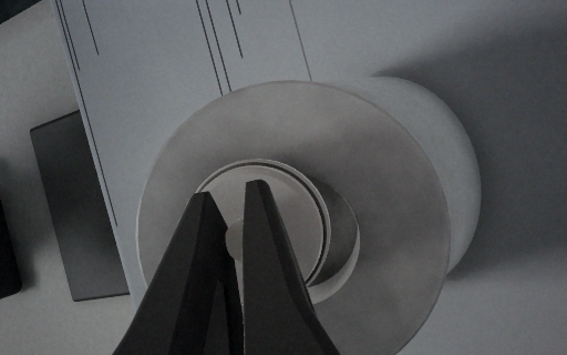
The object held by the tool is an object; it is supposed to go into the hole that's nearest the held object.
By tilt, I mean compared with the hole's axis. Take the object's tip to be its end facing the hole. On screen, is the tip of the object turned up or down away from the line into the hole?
down
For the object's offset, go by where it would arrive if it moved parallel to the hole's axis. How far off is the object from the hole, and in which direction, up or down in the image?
4 mm up
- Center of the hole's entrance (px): x=290, y=240
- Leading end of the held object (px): x=259, y=230
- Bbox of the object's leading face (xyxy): [189, 159, 330, 301]
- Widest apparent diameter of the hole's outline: 139 px
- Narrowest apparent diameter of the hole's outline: 135 px
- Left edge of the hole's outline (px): x=221, y=239
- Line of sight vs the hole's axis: 13°
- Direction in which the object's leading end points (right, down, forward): [0.10, -0.03, 0.99]
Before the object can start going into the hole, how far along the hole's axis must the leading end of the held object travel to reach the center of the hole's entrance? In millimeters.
Can't tell exactly when looking along the axis: roughly 1 to 16 mm. A side view would help.
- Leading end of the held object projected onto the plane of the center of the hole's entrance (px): x=263, y=223
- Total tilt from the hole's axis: 6°
